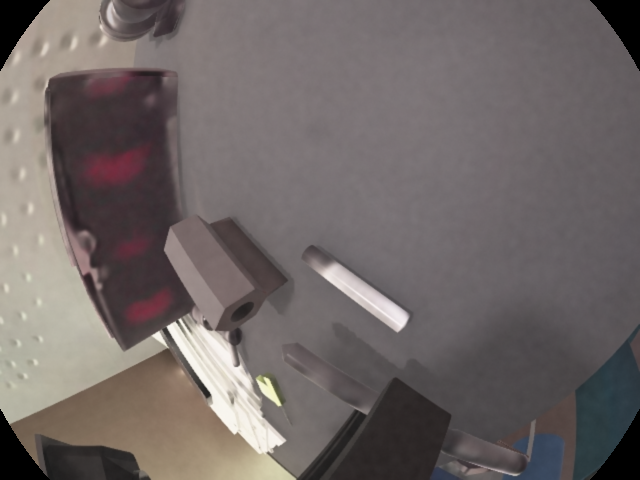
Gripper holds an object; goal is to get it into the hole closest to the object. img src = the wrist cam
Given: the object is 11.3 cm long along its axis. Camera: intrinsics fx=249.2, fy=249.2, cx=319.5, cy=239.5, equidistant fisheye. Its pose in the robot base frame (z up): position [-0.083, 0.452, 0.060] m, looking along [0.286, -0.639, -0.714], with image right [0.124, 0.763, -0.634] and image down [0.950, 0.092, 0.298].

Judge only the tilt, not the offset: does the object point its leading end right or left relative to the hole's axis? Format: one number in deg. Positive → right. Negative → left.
-11
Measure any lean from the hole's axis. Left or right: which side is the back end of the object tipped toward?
Right
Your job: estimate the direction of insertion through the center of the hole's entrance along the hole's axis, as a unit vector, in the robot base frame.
[-0.57, -0.82, 0.00]
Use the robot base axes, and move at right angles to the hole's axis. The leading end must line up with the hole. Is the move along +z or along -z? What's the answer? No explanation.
-z
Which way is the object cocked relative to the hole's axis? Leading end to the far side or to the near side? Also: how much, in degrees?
2° to the near side
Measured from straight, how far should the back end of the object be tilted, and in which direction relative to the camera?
2°, toward the camera
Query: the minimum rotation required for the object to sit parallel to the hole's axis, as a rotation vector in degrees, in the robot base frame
[9, -6, -3]
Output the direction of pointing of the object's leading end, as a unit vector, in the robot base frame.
[-0.51, -0.84, 0.19]
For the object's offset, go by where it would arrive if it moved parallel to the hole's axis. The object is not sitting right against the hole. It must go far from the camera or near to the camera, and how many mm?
Far from the camera, by 10 mm.
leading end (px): [281, 345]
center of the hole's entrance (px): [242, 312]
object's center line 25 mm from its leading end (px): [348, 389]
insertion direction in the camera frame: [-0.70, -0.62, 0.36]
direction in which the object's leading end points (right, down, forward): [-0.82, -0.51, 0.25]
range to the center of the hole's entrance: 9.7 cm
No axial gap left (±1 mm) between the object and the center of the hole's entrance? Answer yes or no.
no
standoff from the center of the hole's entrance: 21 mm
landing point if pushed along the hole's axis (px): [241, 298]
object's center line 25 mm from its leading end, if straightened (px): [338, 401]
